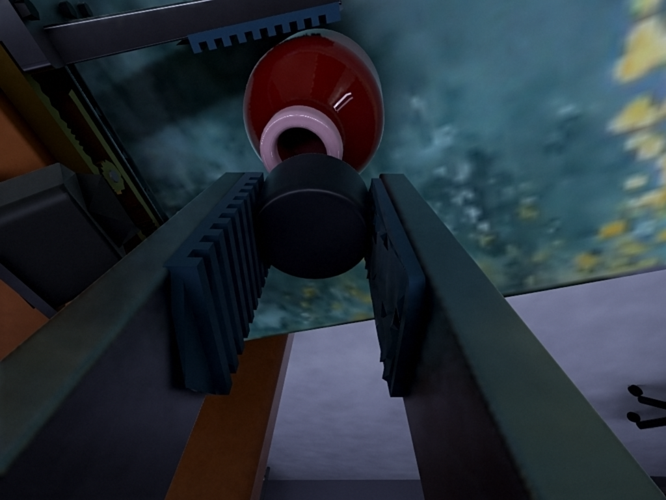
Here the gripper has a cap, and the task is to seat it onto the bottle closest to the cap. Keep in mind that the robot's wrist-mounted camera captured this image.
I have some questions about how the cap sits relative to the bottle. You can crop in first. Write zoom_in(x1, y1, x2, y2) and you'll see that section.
zoom_in(220, 70, 430, 280)
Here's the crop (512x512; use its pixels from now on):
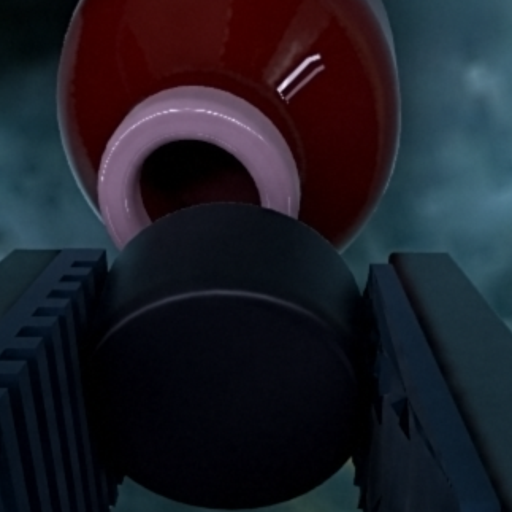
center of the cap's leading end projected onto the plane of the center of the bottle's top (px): (247, 264)
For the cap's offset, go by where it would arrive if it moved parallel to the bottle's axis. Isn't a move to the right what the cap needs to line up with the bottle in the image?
No
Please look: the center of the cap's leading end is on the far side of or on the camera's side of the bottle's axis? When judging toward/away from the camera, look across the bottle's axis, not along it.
far side
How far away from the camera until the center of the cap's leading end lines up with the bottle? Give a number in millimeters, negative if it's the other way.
-4
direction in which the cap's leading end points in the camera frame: [0.01, -0.67, 0.75]
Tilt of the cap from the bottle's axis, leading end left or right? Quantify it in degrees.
5 degrees left
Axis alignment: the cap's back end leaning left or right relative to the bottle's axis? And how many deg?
5 degrees right
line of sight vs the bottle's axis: 26 degrees
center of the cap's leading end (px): (232, 325)
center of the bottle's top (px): (194, 210)
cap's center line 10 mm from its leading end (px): (227, 387)
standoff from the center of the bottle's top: 13 mm
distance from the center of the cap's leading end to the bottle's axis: 8 mm
